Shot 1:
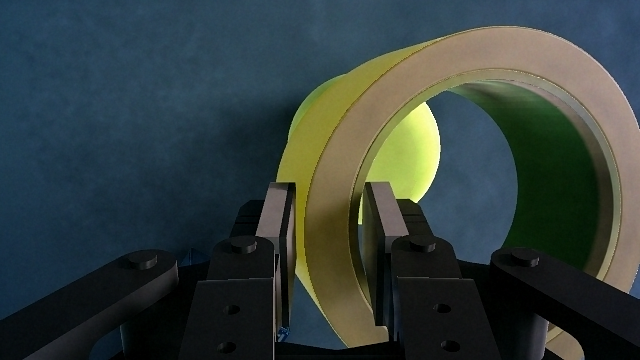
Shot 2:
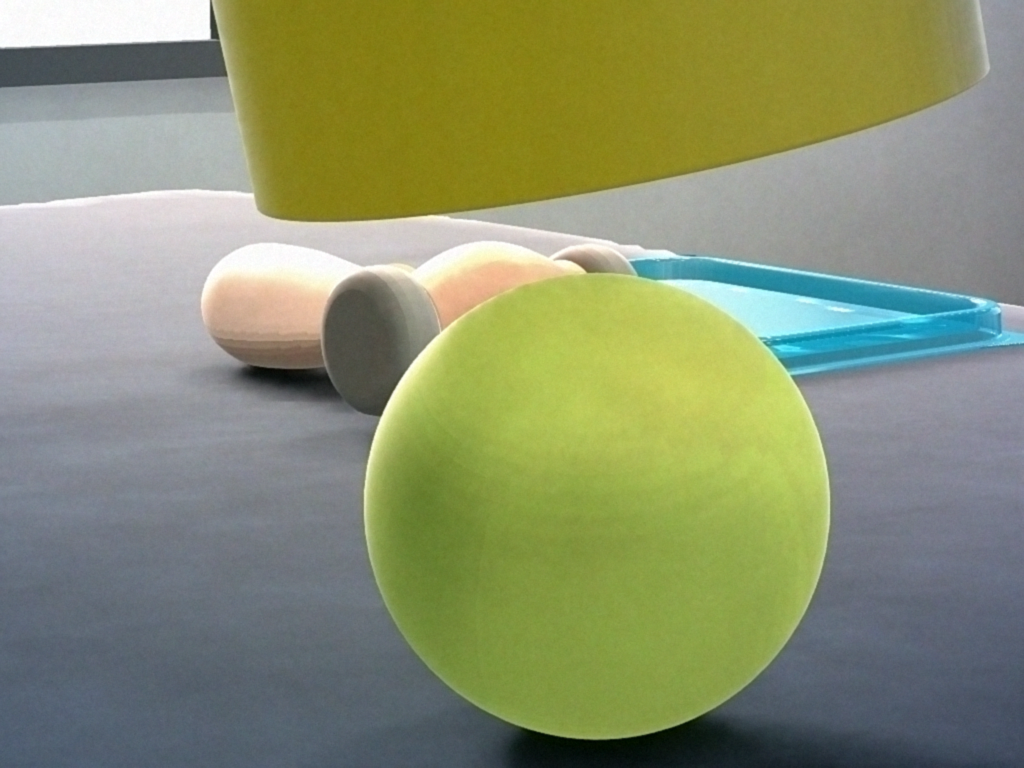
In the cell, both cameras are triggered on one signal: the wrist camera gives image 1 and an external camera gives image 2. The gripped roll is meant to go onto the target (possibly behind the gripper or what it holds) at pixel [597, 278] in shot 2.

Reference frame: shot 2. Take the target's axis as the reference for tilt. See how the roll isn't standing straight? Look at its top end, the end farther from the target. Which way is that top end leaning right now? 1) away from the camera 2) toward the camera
2
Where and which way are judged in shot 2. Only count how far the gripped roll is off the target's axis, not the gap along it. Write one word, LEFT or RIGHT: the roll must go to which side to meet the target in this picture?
LEFT
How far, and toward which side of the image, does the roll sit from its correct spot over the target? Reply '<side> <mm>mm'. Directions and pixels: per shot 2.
right 3mm
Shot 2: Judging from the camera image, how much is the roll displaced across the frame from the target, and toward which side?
3 mm toward the right
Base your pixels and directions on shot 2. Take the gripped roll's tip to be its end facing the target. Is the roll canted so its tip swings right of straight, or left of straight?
Right
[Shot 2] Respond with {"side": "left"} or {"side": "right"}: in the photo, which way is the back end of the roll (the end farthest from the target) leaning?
{"side": "left"}
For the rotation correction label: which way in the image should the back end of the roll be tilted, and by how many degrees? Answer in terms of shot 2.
Right, 11°
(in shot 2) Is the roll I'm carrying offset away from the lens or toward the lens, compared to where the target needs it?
It's offset away from the lens.
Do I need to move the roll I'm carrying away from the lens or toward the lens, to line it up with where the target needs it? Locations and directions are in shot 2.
I need to move it toward the lens.
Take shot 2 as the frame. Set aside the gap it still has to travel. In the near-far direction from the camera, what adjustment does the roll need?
Move it nearer the camera.
